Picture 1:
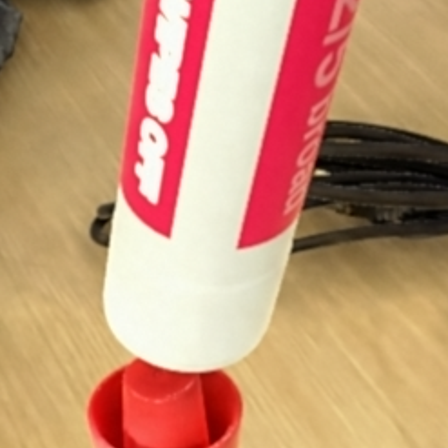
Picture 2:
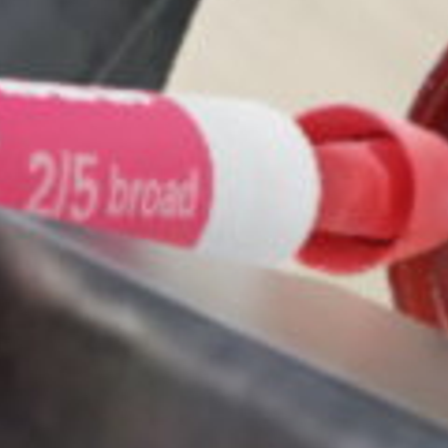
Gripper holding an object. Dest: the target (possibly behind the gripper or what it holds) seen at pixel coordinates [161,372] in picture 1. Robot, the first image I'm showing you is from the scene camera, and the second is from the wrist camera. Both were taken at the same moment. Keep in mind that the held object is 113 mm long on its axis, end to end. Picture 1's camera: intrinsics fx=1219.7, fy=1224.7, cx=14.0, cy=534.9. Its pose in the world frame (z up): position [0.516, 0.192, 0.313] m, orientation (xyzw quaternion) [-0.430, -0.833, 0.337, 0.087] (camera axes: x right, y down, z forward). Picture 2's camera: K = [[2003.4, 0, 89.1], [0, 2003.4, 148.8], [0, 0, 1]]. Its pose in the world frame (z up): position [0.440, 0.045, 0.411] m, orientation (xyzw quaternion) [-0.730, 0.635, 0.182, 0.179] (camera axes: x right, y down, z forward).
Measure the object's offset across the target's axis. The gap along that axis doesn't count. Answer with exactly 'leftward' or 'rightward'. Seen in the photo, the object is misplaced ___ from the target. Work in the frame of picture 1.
rightward
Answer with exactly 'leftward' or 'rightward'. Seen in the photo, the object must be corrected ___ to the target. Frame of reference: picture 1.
leftward
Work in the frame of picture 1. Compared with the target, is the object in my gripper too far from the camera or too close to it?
It's too close to the camera.
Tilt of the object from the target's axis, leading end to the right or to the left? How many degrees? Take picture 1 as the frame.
10.3° left
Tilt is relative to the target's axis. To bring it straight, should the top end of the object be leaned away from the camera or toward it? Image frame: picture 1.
Lean it 6.4 degrees away from the camera.
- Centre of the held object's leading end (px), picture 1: (185, 311)
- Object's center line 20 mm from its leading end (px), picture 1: (215, 164)
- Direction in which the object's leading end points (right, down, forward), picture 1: [-0.03, 0.55, 0.84]
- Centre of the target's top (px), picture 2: (318, 188)
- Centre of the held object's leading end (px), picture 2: (249, 189)
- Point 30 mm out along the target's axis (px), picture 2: (192, 184)
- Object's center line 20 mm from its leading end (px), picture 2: (123, 184)
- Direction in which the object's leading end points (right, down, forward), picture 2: [0.66, 0.04, 0.75]
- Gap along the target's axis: 10.1 mm
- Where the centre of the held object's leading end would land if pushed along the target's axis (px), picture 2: (289, 190)
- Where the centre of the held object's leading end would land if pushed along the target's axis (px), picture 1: (188, 378)
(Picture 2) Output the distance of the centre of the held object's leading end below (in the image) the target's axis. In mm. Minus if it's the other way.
0.4
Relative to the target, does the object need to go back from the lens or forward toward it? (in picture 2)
Forward toward the lens, 3.4 mm.
